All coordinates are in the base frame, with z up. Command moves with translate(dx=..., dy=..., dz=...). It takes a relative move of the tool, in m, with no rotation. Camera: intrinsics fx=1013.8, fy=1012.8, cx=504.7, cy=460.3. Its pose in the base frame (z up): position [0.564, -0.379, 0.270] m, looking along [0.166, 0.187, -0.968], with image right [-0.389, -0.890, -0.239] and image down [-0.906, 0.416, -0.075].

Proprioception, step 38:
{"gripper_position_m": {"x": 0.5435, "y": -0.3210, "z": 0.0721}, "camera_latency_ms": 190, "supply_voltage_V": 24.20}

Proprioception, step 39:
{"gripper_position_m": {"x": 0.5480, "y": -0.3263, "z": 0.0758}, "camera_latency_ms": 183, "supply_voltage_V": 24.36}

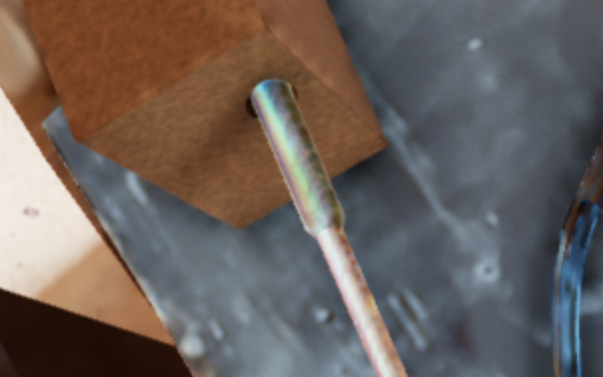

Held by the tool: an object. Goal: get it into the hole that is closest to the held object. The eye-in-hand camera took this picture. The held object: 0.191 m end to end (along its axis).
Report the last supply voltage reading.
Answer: 24.36 V
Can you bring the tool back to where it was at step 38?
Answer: translate(dx=-0.0045, dy=0.0053, dz=-0.0037)
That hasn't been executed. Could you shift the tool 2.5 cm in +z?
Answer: translate(dx=0.0000, dy=0.0000, dz=0.0250)
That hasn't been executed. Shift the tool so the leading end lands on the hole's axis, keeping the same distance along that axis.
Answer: translate(dx=0.0000, dy=0.0022, dz=-0.0065)
